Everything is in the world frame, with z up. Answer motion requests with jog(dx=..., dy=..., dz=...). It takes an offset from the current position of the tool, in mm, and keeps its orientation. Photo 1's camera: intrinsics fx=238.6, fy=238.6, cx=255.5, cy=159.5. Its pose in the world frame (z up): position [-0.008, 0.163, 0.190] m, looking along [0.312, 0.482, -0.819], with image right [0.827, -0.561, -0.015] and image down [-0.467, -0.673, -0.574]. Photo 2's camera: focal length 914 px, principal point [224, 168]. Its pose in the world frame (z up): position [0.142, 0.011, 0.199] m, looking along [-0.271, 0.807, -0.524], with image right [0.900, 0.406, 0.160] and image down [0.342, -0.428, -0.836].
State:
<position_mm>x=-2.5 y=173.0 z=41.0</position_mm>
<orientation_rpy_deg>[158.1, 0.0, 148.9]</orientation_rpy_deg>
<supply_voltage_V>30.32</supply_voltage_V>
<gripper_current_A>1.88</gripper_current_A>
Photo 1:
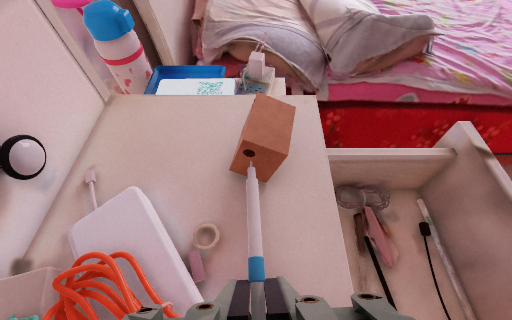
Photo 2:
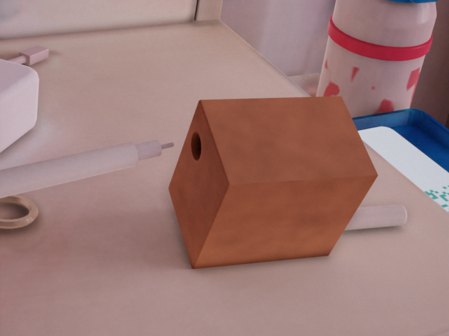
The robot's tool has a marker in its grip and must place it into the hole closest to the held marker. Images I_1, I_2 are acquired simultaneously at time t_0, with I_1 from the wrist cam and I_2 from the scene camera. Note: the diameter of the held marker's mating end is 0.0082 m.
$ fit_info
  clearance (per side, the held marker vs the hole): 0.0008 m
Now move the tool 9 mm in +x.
jog(dx=9.0, dy=0.0, dz=0.0)
